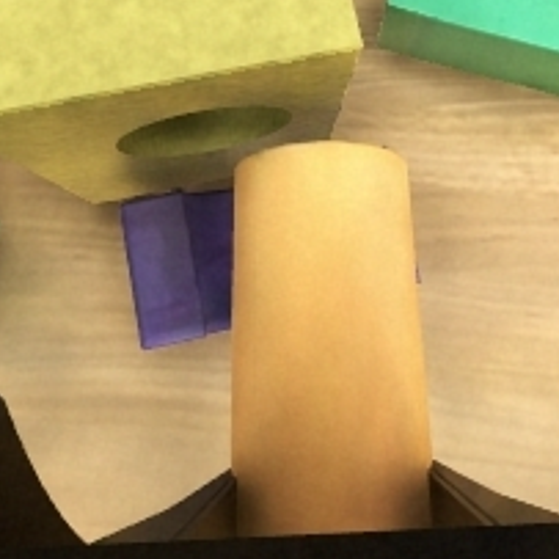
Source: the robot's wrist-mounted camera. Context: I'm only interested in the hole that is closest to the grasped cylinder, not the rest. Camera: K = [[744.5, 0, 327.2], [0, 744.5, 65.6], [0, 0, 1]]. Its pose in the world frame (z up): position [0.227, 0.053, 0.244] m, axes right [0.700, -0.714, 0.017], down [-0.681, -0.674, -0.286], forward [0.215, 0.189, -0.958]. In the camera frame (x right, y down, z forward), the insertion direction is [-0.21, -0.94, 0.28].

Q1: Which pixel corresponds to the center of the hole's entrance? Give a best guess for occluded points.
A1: [205, 133]
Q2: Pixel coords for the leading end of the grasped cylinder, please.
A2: [320, 167]
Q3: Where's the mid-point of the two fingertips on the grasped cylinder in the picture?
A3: [328, 484]
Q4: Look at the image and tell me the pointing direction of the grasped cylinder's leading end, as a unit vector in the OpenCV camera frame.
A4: [-0.03, -0.91, 0.41]
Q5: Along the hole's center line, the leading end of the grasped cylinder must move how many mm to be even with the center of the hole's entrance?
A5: 14.3 mm
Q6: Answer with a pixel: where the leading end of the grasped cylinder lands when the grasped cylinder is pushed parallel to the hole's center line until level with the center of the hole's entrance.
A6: [307, 106]
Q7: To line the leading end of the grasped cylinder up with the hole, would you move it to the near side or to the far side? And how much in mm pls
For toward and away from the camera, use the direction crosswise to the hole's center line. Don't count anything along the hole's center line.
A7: Can't tell exactly from this view: probably between 4.0 mm to the far side and 16.0 mm to the far side. I'd look again from closer, or from another side.
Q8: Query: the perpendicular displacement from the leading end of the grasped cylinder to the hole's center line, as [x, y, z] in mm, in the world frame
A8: [-20.4, 13.5, -6.2]
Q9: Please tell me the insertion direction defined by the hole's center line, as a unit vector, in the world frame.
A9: [0.55, 0.83, 0.00]
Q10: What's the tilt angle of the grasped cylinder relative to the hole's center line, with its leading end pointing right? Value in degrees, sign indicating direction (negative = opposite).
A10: +11
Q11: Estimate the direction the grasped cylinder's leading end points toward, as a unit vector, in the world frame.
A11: [0.69, 0.71, -0.13]
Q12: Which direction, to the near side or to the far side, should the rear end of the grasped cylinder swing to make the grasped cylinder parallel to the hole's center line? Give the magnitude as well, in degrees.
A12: 7° to the far side
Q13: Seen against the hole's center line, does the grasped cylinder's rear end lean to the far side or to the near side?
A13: near side
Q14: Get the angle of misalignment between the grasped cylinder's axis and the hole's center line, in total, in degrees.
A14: 13
